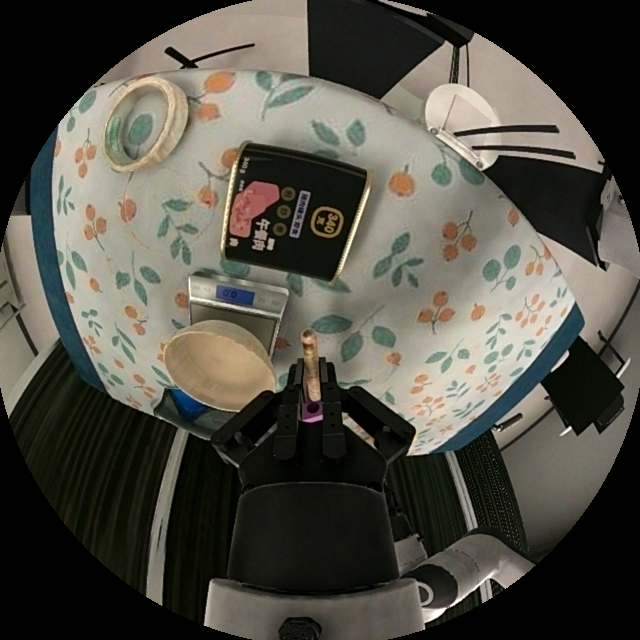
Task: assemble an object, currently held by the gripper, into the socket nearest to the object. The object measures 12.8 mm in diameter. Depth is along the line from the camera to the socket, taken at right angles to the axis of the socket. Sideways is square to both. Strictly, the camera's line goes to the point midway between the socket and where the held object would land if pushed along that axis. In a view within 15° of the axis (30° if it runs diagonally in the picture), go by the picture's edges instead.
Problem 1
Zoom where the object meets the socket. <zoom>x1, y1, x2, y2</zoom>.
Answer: <zoom>270, 340, 370, 440</zoom>
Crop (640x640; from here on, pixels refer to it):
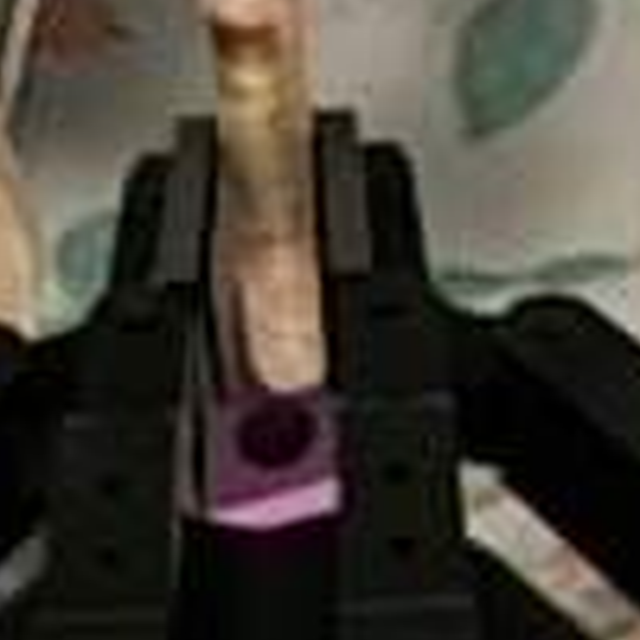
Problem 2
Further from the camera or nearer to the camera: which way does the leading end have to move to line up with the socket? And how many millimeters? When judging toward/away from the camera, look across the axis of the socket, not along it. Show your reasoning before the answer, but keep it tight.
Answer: Leading end at (293, 368), socket at (275, 435)
Gap along the axis ≈ 9.0 mm
Pushed straight in, it lands at (305, 397)
Its miss has a component of 22.9 px further from the camera
Scale that way ≈ 4.91 px/mm
Offset = 22.9 / 4.91 = 4.7 mm
Answer: 4.7 mm nearer
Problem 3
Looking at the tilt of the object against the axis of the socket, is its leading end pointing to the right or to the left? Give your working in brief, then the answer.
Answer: Leading end at (293, 368)
50 mm back along its center line: (268, 152)
If it were straight, that would be at (207, 168)
The difference has a component of 62.0 px to the right
At about 7.28 px/mm, that's 62.0 / 7.28 = 8.5 mm
Its back end leans asin(8.5 / 50) = 10° that way, so its leading end points to the left
Answer: left
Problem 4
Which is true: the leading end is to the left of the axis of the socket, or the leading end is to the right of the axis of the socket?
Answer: right
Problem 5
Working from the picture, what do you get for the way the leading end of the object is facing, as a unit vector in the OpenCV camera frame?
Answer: [0.05, 0.83, 0.56]
